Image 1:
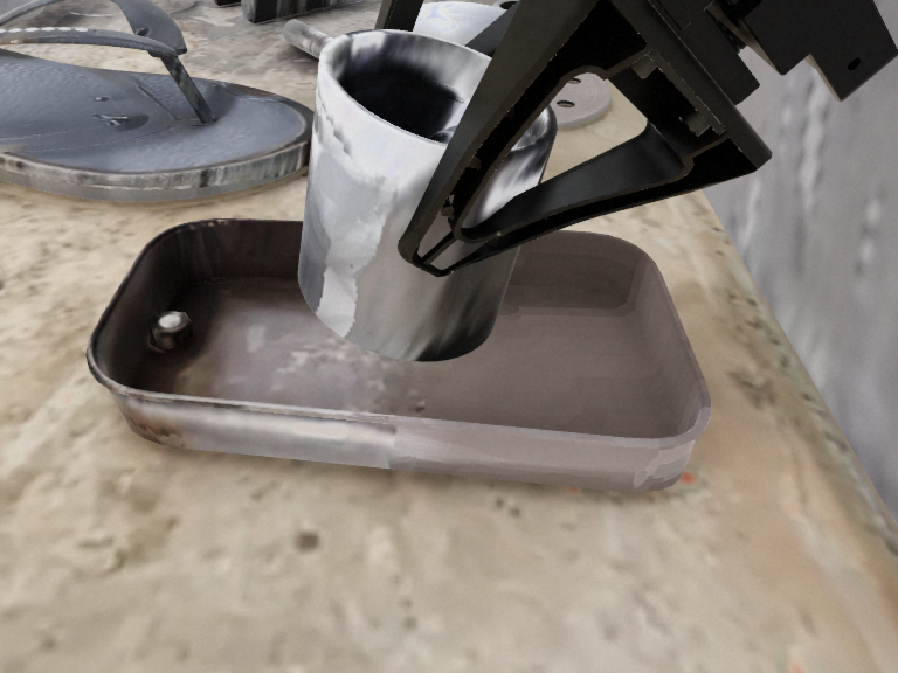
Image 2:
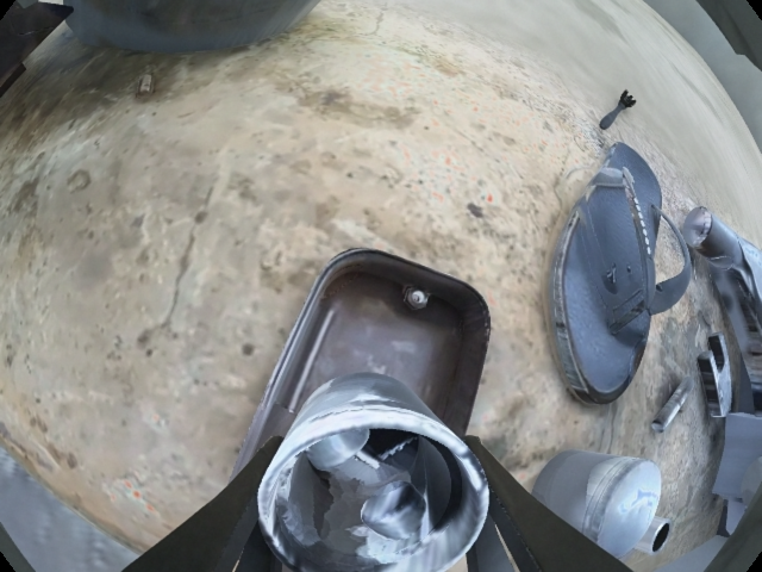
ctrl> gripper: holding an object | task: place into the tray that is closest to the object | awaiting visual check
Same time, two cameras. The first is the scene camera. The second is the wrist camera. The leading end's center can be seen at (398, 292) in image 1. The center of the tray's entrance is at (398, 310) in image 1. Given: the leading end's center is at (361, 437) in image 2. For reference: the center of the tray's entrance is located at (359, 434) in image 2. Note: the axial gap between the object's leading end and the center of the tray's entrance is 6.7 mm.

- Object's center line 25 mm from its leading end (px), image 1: (418, 223)
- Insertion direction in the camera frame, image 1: [-0.04, 0.77, 0.63]
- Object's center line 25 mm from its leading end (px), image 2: (358, 464)
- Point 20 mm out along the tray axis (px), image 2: (365, 444)
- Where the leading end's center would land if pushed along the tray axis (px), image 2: (359, 434)
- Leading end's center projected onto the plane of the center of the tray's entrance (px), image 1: (398, 310)
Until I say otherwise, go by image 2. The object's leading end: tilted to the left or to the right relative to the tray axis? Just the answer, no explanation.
Right
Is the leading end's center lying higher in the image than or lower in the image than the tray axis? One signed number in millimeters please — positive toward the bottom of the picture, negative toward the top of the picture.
-0.2
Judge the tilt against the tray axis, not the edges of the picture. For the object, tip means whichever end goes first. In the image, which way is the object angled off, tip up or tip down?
Tip up
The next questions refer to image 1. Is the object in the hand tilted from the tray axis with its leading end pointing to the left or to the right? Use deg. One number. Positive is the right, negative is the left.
-13
